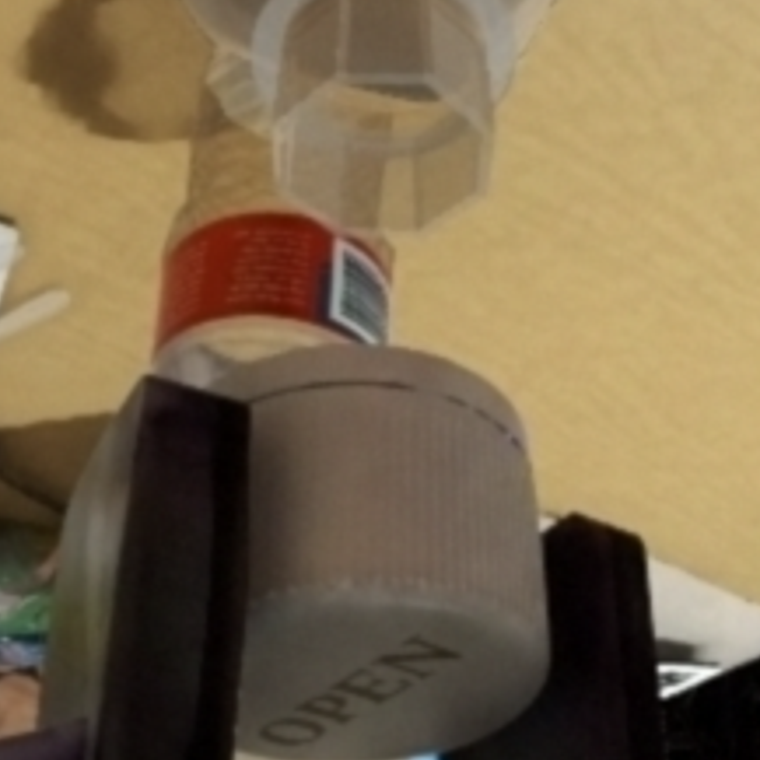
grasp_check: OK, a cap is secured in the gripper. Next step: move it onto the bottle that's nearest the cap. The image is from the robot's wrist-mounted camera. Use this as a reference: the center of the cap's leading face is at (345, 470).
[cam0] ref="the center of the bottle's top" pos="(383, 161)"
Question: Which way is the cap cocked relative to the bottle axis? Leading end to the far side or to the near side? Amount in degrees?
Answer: 5.7° to the far side
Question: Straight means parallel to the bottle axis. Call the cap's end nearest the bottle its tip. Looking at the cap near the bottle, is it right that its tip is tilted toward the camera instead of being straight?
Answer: No
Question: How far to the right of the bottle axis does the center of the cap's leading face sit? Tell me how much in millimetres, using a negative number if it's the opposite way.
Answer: -3
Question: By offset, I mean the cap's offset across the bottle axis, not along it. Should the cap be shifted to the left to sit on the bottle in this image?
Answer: No
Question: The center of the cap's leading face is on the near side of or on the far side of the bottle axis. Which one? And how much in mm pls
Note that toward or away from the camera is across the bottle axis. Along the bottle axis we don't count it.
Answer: 1 mm to the near side
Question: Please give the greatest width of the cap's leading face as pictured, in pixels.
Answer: 365
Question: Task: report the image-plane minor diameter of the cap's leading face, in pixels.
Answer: 225
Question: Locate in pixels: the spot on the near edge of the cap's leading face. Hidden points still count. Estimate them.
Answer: (343, 339)
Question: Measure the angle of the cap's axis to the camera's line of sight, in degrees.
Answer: 52.2
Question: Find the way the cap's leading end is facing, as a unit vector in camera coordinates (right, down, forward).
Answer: [-0.06, -0.78, 0.63]
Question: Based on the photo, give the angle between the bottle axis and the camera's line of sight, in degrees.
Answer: 40.6
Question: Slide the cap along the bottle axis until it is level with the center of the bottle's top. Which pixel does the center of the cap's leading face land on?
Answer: (354, 157)
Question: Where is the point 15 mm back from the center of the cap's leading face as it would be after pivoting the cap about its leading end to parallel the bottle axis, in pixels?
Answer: (342, 633)
